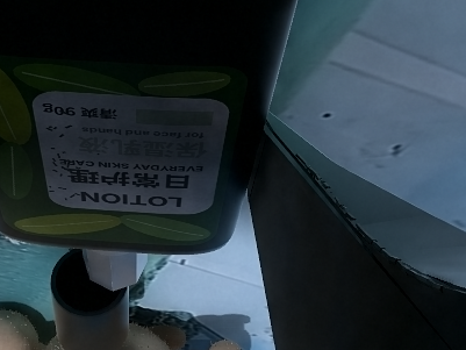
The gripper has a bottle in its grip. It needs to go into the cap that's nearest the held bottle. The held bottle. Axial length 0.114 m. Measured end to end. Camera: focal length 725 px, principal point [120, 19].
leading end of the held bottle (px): [115, 259]
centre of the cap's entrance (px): [89, 279]
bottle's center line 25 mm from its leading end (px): [113, 215]
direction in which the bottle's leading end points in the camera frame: [0.01, 0.66, 0.75]
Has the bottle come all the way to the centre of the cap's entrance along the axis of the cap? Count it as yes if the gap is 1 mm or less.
no
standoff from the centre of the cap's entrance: 9.4 mm
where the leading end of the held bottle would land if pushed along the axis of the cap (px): [115, 278]
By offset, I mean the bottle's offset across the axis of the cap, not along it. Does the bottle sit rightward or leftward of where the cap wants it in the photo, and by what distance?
Rightward, 7.0 mm
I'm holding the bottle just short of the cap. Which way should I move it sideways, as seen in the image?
Left.
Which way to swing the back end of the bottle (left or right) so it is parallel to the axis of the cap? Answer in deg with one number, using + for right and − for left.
1
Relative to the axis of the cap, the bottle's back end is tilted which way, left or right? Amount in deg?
1° left
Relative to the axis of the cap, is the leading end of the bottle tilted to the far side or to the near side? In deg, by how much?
9° to the far side
